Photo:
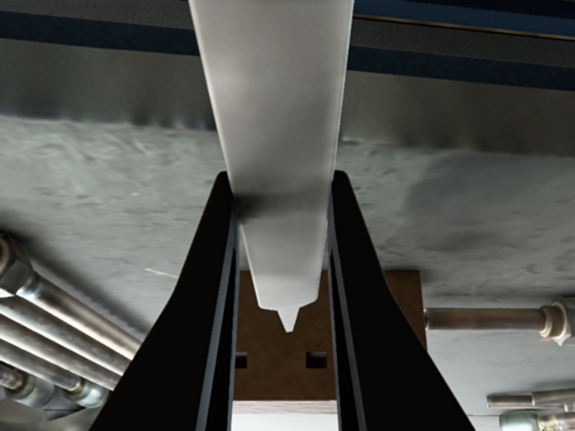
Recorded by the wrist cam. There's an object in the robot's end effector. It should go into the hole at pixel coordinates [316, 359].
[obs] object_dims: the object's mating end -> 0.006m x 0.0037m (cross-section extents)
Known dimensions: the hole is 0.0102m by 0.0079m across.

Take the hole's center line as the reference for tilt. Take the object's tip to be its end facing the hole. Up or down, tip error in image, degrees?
Up 5°

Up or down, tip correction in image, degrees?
Down 5°

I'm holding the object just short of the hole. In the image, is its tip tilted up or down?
Up

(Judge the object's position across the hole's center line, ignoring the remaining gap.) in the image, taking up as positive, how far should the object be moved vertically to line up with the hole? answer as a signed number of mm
-3 mm

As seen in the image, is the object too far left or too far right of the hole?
Too far left

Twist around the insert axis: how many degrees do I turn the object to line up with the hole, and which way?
7°, clockwise
